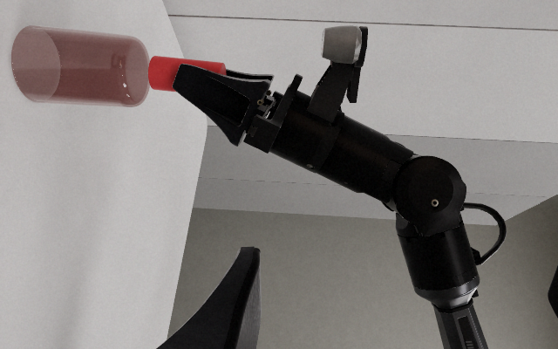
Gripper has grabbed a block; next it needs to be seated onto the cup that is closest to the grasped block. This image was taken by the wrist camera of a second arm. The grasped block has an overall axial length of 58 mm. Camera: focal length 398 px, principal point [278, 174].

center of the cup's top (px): [139, 73]
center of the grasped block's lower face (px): [154, 72]
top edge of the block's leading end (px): [154, 55]
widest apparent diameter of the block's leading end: 34 px
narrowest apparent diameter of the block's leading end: 13 px
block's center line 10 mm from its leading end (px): [165, 74]
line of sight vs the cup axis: 67°
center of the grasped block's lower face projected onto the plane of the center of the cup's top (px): [133, 71]
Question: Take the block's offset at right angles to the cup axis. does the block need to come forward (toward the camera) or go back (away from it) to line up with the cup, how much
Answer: back, 11.4 mm
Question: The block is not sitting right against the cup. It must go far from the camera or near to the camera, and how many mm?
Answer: Far from the camera, by 11.4 mm.
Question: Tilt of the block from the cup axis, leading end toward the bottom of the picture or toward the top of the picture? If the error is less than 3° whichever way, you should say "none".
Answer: none
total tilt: 1°
